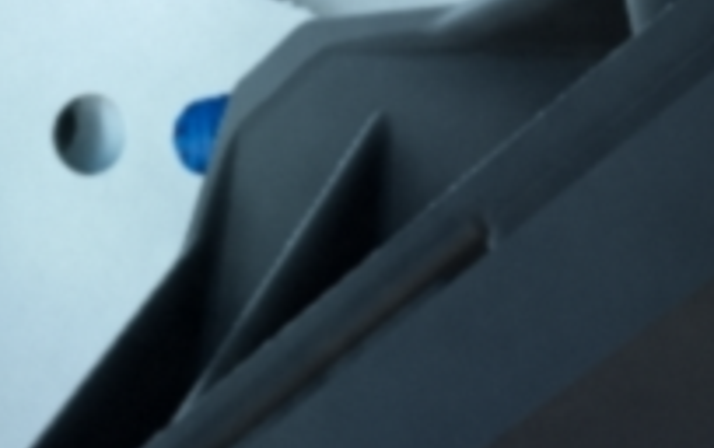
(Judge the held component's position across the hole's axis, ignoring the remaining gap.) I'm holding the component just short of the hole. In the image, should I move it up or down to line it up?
down
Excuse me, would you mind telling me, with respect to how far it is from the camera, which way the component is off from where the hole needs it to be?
Too far from the camera
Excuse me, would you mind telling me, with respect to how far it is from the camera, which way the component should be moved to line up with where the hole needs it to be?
Nearer the camera
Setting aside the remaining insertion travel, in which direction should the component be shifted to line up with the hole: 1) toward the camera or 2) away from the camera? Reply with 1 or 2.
1
